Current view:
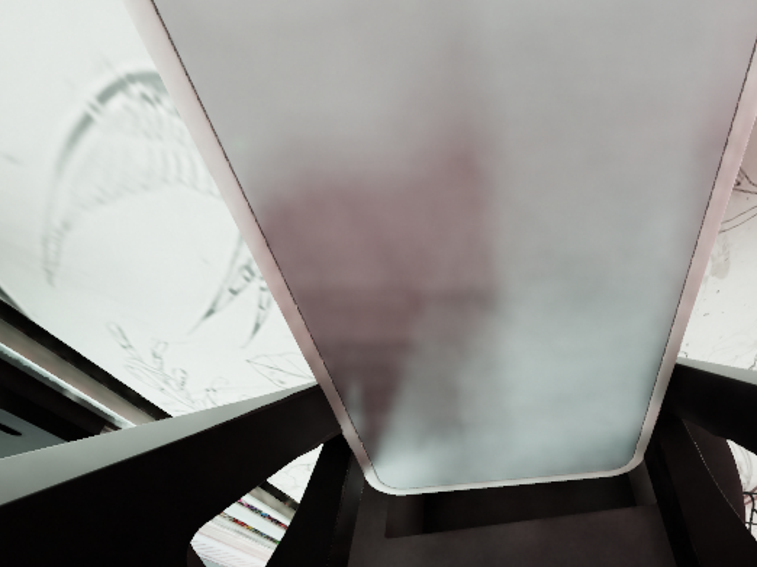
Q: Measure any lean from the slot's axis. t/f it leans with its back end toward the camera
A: false

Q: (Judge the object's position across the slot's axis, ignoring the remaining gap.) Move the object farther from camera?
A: No

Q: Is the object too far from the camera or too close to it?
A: Too far from the camera, by 2.9 mm.

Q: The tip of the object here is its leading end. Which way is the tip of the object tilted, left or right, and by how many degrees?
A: Left, 9 degrees

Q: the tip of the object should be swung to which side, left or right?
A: right
